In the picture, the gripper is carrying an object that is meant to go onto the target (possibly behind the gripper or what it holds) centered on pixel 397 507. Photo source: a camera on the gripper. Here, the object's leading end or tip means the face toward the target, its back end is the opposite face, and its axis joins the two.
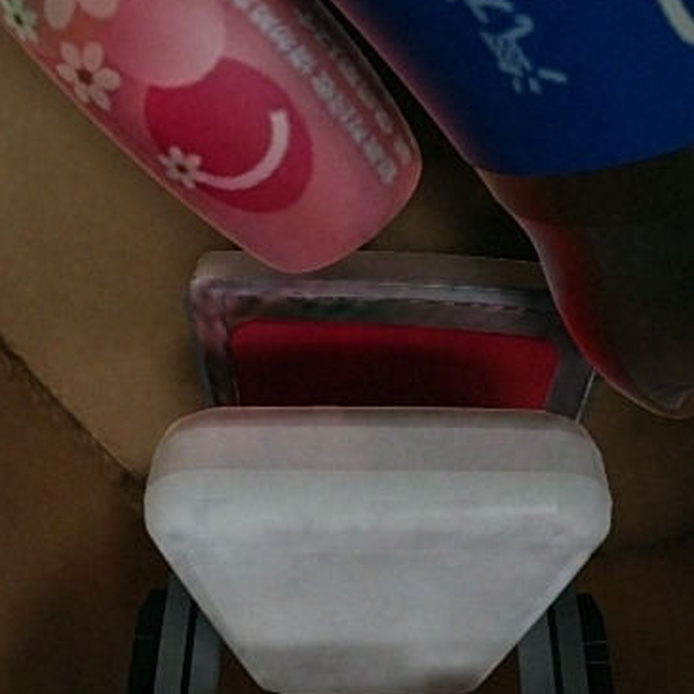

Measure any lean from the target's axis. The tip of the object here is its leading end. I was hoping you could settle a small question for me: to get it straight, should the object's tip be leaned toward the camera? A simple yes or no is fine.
No
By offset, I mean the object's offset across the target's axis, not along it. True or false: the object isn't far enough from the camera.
True
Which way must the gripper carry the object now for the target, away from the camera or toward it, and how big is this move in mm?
Away from the camera, 12.3 mm.
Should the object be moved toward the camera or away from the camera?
away from the camera
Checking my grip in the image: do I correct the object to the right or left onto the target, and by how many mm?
Right, 6.3 mm
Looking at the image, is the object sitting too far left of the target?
Yes
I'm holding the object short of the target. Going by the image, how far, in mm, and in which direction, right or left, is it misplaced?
6.3 mm, left
